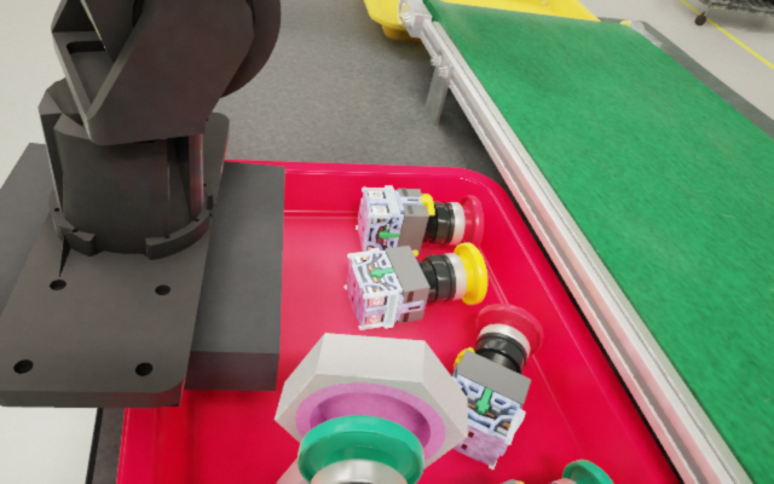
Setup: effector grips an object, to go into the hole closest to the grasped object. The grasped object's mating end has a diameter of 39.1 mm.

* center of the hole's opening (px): [369, 429]
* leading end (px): [361, 444]
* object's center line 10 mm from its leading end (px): [360, 474]
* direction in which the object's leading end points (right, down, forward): [0.02, -0.62, 0.79]
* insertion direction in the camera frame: [0.09, -0.64, 0.77]
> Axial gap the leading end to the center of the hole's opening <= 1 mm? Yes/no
no
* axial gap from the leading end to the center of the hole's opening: 1.08 cm
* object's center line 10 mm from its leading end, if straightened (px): [357, 474]
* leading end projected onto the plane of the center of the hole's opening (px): [366, 415]
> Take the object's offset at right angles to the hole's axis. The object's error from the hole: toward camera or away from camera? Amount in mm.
Toward camera, 7.8 mm.
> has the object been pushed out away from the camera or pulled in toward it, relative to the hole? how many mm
pulled in toward the camera, 7.8 mm
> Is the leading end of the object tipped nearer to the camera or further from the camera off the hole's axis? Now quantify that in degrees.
further, 2.1 degrees
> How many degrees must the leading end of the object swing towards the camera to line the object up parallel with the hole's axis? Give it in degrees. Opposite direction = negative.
2.1
